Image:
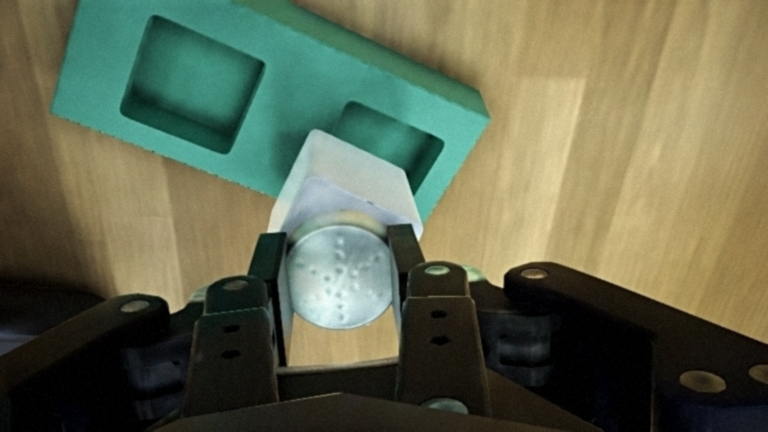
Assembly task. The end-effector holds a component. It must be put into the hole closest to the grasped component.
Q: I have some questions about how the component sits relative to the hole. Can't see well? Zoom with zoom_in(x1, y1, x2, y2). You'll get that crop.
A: zoom_in(80, 2, 510, 432)
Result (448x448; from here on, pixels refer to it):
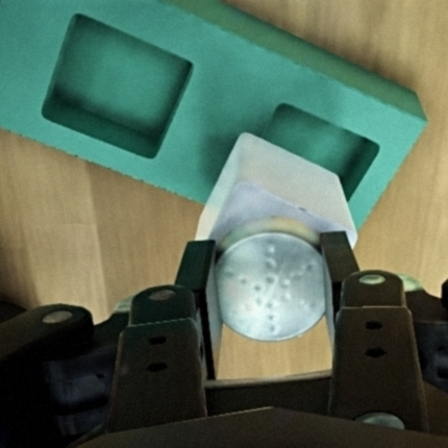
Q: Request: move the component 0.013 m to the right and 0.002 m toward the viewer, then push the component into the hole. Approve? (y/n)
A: No. Tilt the component's tail end 13° away from the viewer, pivoting on its leading end. Then make that move, and slide it straight in.
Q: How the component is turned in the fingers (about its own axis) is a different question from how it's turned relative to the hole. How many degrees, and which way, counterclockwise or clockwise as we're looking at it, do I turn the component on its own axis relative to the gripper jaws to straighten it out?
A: 30 degrees counterclockwise
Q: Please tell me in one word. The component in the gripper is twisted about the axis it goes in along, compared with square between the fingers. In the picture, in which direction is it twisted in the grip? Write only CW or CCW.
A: CW
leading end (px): (268, 198)
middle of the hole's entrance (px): (306, 168)
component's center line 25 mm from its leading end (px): (269, 227)
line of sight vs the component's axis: 20°
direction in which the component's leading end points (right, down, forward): [-0.07, -0.37, 0.93]
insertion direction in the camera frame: [-0.06, -0.56, 0.82]
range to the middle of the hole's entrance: 24.9 cm
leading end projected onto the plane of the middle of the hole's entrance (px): (268, 175)
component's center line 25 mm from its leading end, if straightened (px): (269, 243)
